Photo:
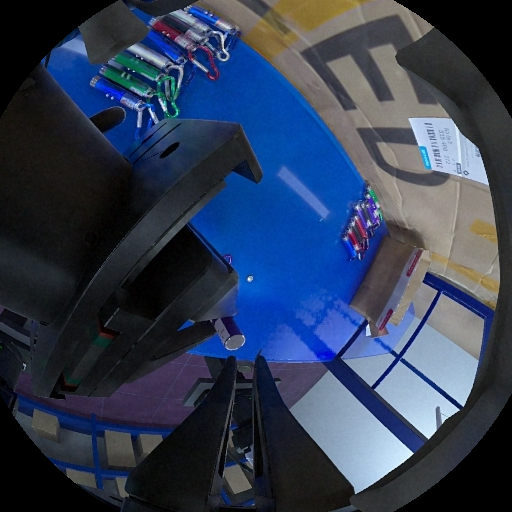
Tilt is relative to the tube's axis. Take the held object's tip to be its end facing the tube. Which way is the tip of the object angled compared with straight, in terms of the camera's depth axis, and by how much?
Away from the camera, 9°
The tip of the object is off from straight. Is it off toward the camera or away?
away
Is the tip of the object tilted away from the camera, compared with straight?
Yes
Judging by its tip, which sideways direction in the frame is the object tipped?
Right
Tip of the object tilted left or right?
Right
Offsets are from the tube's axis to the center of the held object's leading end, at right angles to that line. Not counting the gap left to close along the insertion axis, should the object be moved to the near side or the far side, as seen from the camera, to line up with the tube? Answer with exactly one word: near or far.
near
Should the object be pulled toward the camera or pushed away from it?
pulled
